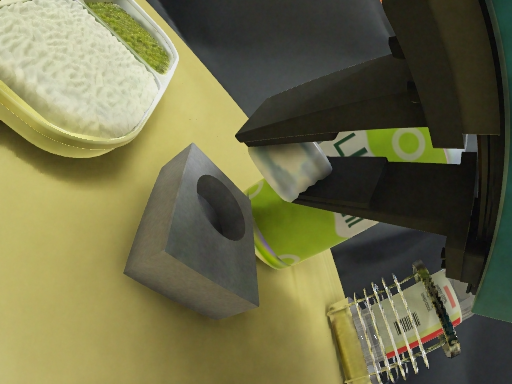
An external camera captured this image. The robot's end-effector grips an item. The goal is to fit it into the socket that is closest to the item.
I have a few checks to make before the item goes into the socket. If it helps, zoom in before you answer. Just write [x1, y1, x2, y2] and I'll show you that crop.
[110, 60, 340, 290]
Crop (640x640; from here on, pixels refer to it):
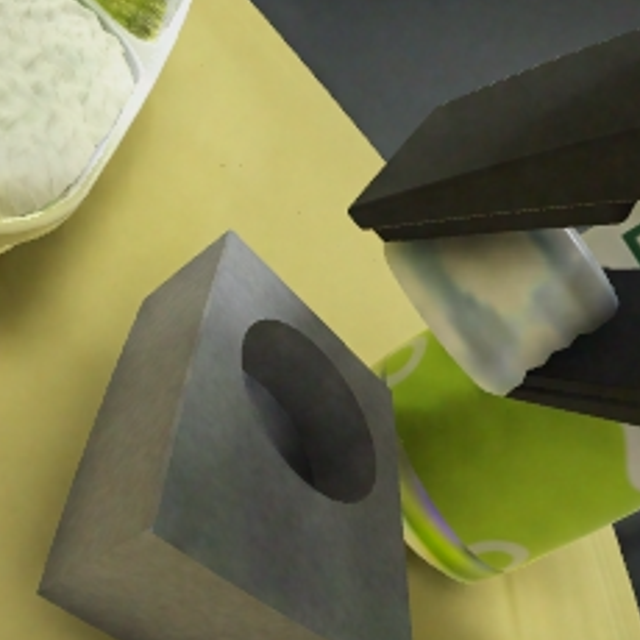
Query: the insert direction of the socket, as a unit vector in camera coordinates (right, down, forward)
[-0.81, 0.49, 0.32]
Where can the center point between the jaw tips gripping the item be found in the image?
[476, 257]
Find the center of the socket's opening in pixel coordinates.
[313, 408]
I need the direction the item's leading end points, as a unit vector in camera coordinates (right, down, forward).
[-0.79, 0.58, 0.20]
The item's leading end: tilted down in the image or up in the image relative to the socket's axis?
Down
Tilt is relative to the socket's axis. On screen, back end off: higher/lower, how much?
Higher, 5°
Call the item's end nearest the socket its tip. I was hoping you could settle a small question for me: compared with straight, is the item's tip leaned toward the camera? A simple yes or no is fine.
Yes
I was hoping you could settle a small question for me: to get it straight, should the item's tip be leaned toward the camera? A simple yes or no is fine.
No
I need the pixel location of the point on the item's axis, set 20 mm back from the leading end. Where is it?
[549, 238]
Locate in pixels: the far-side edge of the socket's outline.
[349, 386]
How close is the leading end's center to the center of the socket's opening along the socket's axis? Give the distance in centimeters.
2.29 cm
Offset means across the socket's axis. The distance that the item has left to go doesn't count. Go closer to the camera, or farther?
Closer.
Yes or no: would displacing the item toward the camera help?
Yes
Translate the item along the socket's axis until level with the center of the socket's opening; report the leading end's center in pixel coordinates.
[317, 394]
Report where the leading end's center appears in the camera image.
[438, 319]
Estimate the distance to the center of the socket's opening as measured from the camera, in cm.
10.6 cm
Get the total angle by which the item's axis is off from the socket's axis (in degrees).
9°
